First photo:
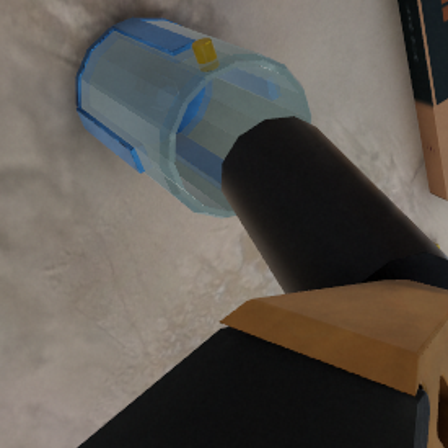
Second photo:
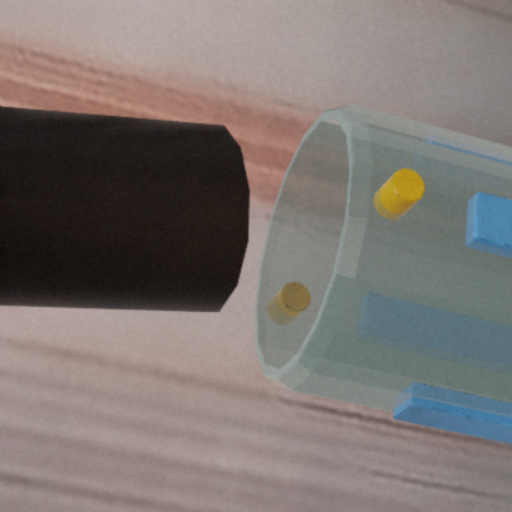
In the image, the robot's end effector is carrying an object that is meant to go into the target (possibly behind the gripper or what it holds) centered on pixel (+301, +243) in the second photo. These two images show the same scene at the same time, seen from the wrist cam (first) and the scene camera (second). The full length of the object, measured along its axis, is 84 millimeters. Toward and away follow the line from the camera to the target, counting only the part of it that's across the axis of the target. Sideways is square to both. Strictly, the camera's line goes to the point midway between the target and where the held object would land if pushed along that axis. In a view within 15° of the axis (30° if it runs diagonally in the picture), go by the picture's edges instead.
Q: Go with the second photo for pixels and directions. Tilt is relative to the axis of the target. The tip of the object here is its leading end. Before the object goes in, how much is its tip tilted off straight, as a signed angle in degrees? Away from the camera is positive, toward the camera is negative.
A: +9°

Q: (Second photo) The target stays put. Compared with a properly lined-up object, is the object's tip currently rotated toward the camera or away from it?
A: The tip is rotated 9° away from the camera.

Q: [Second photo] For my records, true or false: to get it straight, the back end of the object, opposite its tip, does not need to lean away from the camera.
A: False

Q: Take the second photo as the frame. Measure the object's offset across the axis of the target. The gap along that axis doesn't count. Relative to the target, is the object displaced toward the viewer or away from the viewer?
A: Toward the viewer

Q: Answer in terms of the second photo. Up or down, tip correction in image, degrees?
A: Down 10°
